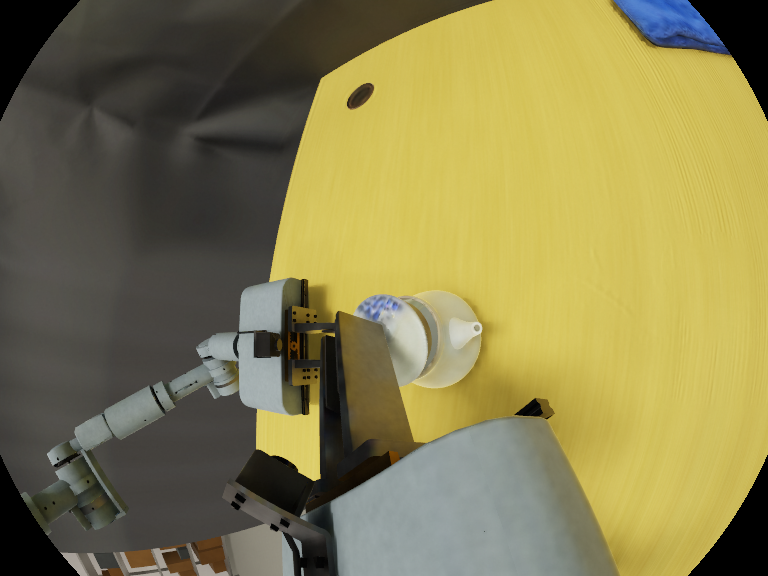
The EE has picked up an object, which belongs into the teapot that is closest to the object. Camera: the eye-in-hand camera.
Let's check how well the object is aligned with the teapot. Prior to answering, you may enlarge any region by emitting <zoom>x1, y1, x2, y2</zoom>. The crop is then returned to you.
<zoom>340, 270, 490, 420</zoom>
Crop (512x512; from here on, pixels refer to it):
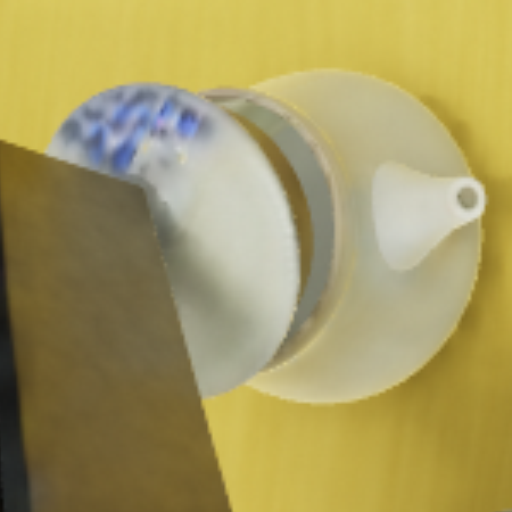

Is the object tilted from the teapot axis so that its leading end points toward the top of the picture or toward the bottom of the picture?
Up
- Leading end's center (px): (200, 228)
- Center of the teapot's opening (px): (210, 232)
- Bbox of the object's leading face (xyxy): [100, 101, 314, 350]
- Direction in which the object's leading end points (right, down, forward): [0.60, -0.08, 0.80]
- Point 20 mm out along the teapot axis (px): (153, 230)
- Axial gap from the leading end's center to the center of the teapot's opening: 7.5 mm
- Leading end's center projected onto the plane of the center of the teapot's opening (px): (220, 229)
